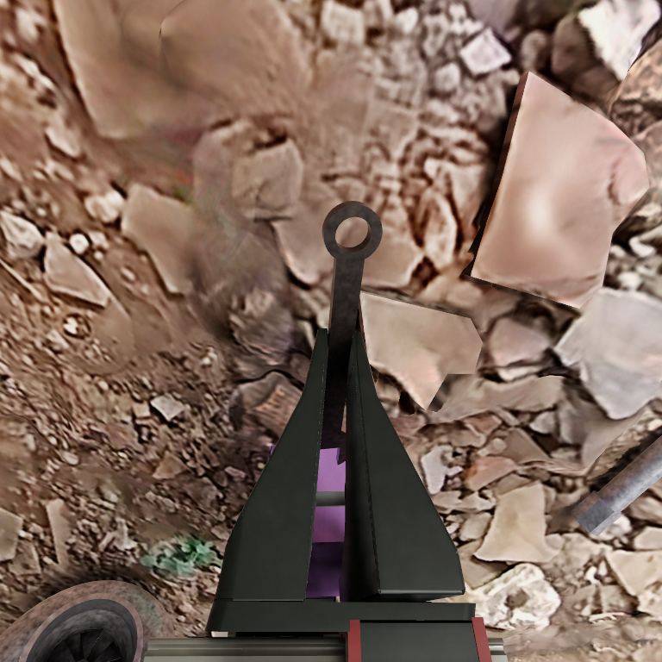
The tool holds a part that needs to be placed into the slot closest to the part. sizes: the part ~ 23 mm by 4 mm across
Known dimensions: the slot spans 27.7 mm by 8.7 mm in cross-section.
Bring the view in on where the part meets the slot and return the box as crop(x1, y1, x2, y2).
crop(180, 270, 470, 560)
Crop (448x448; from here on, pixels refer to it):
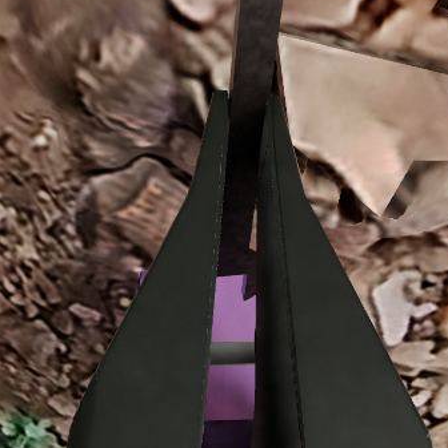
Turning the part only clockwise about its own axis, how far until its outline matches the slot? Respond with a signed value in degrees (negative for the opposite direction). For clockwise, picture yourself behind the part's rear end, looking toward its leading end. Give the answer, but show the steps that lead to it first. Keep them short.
Across its leading end, its midline runs from (203, 299) to (249, 295)
Matched to the slot, that would run from (203, 297) to (249, 297)
So it's rolled about 7° anticlockwise
Final answer: +7
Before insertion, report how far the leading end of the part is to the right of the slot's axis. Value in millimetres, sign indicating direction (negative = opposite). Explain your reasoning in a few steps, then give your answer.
Leading end at (226, 297), slot at (217, 353)
Gap along the axis ≈ 22.9 mm
Pushed straight in, it lands at (225, 353)
Its miss has a component of 7.3 px to the right
Scale that way ≈ 3.05 px/mm
Offset = 7.3 / 3.05 = 2.4 mm
Final answer: +2.4
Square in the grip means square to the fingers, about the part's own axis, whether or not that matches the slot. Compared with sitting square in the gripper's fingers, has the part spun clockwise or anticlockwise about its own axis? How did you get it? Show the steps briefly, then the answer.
Across its leading end, its midline runs from (203, 299) to (249, 295)
Square in the fingers, that would run from (203, 296) to (250, 298)
So it's rolled about 8° anticlockwise
Final answer: anticlockwise
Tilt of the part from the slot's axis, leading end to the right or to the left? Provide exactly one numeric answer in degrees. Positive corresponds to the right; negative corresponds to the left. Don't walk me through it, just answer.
-3
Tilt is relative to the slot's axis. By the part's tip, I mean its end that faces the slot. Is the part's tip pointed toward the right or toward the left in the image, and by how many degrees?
Toward the left, 3°
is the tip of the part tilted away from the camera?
yes
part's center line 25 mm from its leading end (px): (232, 244)
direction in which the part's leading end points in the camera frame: [-0.07, 0.82, 0.57]
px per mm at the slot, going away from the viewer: 2.4
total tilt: 14°
